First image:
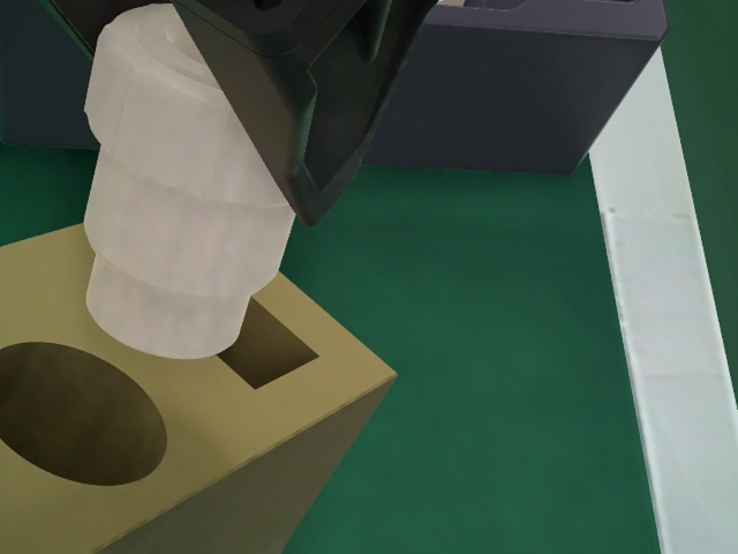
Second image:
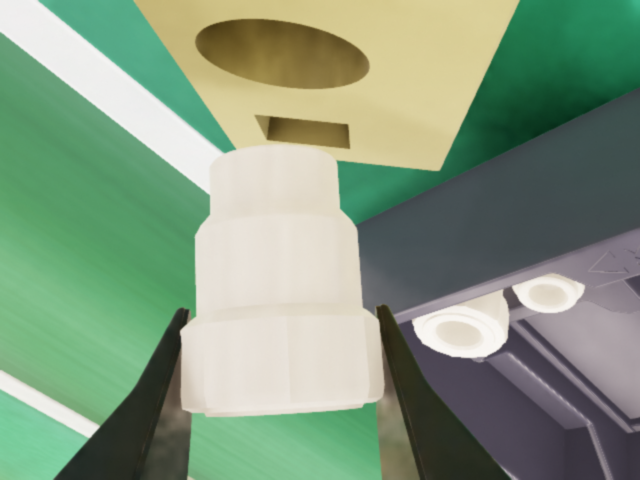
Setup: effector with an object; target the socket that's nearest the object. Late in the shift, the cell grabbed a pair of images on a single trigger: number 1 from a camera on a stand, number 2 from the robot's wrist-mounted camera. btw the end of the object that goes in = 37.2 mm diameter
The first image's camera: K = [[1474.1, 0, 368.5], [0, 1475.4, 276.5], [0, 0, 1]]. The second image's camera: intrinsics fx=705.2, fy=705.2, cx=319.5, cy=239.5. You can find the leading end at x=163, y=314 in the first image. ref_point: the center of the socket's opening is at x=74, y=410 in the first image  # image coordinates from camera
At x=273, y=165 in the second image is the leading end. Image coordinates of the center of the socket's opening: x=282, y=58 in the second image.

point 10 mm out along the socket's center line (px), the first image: x=94, y=373
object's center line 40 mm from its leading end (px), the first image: x=212, y=131
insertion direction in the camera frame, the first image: [-0.47, 0.75, 0.46]
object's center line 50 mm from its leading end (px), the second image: x=283, y=381
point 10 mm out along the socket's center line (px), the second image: x=276, y=101
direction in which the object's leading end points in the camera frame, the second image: [-0.06, -0.98, 0.21]
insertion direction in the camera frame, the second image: [0.12, -0.98, 0.12]
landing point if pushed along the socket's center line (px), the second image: x=285, y=78
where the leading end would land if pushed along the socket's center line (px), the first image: x=119, y=394
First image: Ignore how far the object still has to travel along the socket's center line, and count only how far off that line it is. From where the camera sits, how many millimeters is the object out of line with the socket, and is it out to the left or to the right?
6.2 mm, to the right
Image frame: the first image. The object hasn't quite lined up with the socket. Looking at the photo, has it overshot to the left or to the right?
It has overshot to the right.
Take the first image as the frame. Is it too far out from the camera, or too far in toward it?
Too far out from the camera, 11.2 mm.
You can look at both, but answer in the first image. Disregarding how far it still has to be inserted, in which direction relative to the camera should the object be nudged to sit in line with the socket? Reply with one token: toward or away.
toward
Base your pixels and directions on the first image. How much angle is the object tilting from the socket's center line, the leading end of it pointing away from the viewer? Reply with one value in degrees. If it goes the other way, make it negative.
-1
